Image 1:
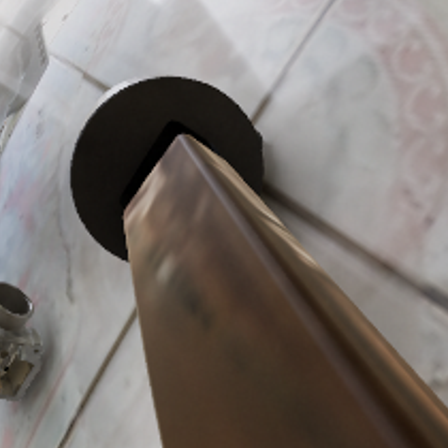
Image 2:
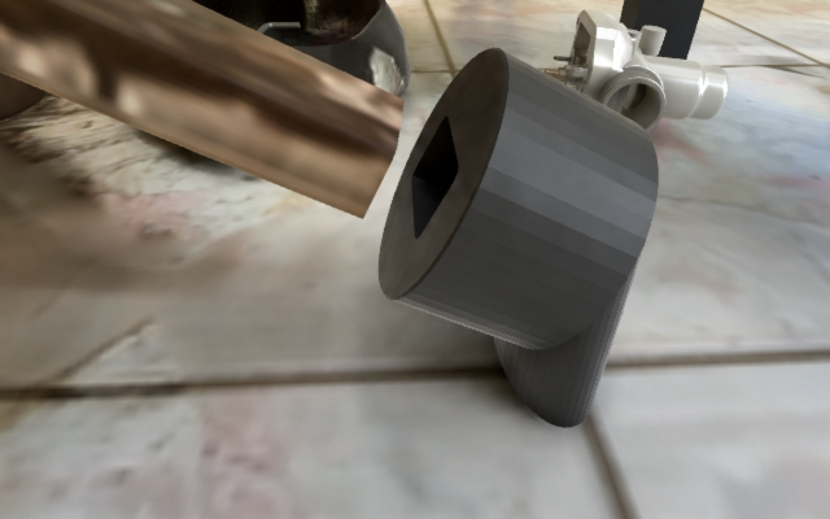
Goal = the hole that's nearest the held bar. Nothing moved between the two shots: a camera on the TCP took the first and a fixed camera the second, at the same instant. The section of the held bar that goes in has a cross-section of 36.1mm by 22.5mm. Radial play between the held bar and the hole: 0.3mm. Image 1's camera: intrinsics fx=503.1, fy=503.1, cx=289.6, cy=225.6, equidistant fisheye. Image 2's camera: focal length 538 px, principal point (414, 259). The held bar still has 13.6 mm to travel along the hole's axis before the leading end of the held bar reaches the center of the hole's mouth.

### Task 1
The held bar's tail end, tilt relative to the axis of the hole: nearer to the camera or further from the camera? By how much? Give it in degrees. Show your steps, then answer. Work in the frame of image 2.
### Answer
If it were straight, the held bar would be seen about 80° from end-on
It's seen about 84° from end-on
Its tail end leans 84 - 80 = 4° further from the camera, so its leading end points nearer to the camera
Answer: further, 4°

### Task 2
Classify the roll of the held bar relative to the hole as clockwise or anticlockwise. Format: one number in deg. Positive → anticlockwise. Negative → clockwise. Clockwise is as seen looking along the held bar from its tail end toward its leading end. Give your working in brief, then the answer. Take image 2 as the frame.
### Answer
Across its leading end, its midline runs from (368, 188) to (401, 121)
Matched to the hole, that would run from (368, 189) to (401, 120)
So it's rolled about 2° clockwise
Answer: -2

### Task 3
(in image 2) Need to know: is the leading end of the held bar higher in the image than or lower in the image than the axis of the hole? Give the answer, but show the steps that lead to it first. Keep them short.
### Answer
Leading end at (384, 156), hole at (432, 174)
Gap along the axis ≈ 13.6 mm
Pushed straight in, it lands at (429, 176)
Its miss has a component of 2.8 px toward the bottom of the picture
Scale that way ≈ 3.7 px/mm
Offset = 2.8 / 3.7 = 0.8 mm
Answer: lower

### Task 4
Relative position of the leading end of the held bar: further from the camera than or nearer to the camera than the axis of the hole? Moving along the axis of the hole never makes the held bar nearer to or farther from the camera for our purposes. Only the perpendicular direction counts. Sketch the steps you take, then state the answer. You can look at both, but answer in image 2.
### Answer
Image 2: leading end at (384, 156), hole at (432, 174)
Image 1: leading end at (176, 191), hole at (169, 177)
Let g be the gap along the axis, d the offset away from image 2's camera, and s the offset downward in image 2
s ≈ 0.7 mm
In image 2 it looks 13.6 mm out along the axis: 0.96 g + 0.27 d = 13.6
In image 1 it looks 5.4 mm out along the axis: 0.25 g + 0.74 d + 0.63 s = 5.4
Solving: g = 13.6 mm, d = 2.1 mm
Answer: further

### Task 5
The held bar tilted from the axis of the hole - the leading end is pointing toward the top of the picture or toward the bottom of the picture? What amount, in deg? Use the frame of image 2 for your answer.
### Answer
0°

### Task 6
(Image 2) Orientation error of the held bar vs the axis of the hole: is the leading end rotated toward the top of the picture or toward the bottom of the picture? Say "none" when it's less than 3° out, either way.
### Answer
none
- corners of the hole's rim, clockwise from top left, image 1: (171, 116), (223, 151), (169, 234), (115, 204)
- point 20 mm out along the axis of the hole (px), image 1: (177, 190)
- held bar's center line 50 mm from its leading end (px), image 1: (203, 254)
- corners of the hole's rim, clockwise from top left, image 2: (447, 111), (459, 171), (415, 244), (411, 176)
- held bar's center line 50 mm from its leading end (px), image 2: (199, 72)
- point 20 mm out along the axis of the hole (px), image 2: (364, 144)
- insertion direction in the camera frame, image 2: [0.89, 0.34, 0.30]
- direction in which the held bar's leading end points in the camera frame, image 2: [0.90, 0.37, 0.23]
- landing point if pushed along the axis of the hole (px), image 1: (170, 182)

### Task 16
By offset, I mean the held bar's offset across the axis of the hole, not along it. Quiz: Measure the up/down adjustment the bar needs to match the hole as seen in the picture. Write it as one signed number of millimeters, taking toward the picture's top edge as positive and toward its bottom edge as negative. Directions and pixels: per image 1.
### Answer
+2.2 mm

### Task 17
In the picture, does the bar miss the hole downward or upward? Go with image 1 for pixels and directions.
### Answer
It misses downward in the picture.
